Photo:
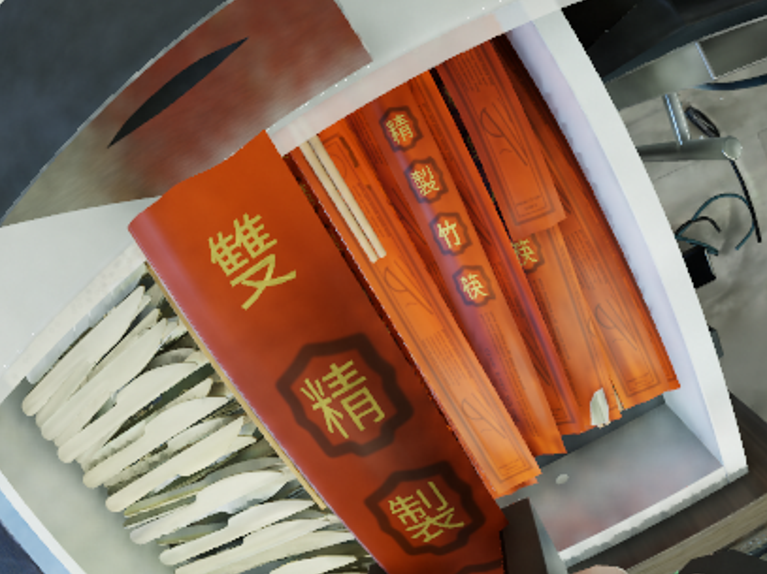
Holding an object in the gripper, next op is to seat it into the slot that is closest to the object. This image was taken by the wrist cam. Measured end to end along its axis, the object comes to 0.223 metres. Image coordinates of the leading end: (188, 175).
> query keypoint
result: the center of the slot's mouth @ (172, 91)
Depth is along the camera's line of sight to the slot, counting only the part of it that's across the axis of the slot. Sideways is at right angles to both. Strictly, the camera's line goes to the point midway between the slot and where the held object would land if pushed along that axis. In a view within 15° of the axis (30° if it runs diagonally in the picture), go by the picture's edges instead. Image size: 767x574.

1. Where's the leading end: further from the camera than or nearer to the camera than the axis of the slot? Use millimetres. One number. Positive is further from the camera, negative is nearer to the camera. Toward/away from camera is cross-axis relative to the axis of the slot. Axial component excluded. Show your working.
Leading end at (188, 175), slot at (172, 91)
Gap along the axis ≈ 15.0 mm
Pushed straight in, it lands at (143, 100)
Its miss has a component of 7.7 px nearer to the camera
Scale that way ≈ 2.35 px/mm
Offset = 7.7 / 2.35 = 3.3 mm
Answer: -3.3
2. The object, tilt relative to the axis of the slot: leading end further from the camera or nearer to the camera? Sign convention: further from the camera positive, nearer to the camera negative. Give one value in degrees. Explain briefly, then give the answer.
Leading end at (188, 175)
50 mm back along its center line: (358, 434)
If it were straight, that would be at (363, 439)
The difference has a component of 6.4 px further from the camera
At about 2.02 px/mm, that's 6.4 / 2.02 = 3.2 mm
Its back end leans asin(3.2 / 50) = 4° that way, so its leading end points nearer to the camera
Answer: -4
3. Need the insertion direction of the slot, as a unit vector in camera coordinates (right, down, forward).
[-0.49, -0.79, -0.35]
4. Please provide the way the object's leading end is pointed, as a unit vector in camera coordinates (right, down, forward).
[-0.47, -0.78, -0.41]
